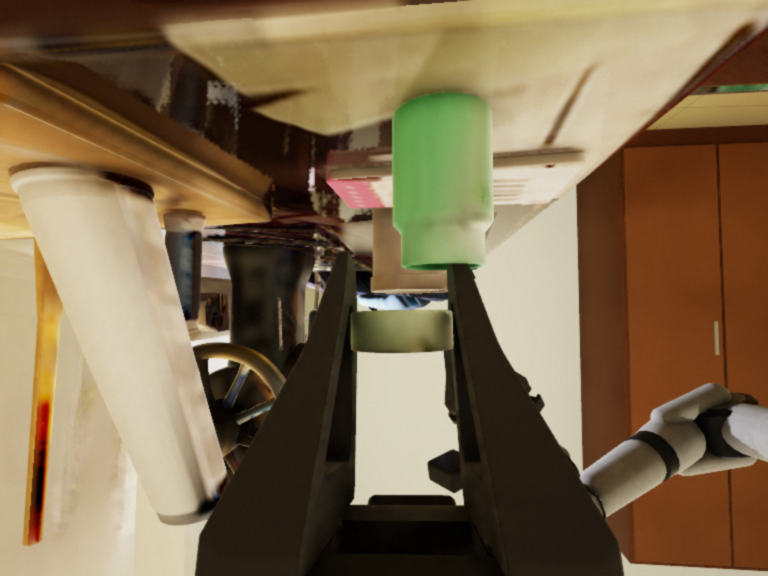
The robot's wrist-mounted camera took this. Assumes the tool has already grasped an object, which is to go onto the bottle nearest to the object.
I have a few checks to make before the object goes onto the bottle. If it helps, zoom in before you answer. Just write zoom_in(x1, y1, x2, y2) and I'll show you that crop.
zoom_in(300, 170, 620, 490)
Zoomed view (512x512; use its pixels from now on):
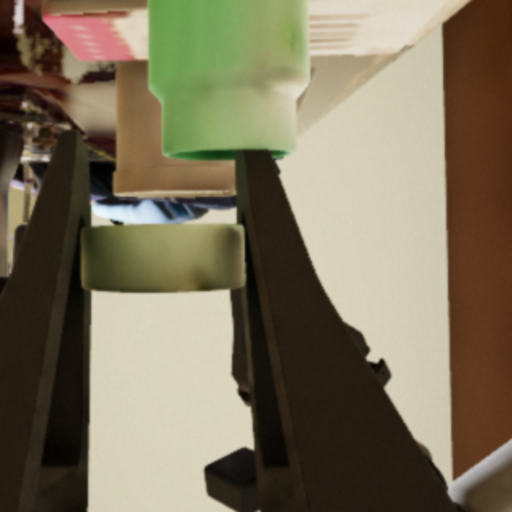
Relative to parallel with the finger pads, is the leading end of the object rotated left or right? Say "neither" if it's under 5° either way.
neither
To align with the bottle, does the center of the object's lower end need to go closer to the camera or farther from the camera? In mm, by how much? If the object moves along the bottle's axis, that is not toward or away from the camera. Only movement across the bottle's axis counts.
Hard to tell from this view: probably between 6 mm closer and 7 mm farther. A closer look or another angle would help.
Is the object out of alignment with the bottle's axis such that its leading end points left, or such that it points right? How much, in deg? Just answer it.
Left, 1.1°
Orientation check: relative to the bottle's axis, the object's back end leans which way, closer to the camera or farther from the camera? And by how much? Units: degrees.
Closer, 2.5°
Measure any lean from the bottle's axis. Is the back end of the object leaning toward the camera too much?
Yes
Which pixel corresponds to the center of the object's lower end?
(161, 225)
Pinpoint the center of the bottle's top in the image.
(228, 155)
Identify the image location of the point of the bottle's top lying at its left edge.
(161, 156)
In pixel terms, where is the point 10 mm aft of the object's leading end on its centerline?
(163, 281)
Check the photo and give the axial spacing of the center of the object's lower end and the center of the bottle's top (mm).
13 mm
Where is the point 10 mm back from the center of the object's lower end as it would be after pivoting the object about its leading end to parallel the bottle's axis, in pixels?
(162, 281)
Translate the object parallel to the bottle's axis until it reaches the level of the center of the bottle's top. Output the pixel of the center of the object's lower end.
(161, 154)
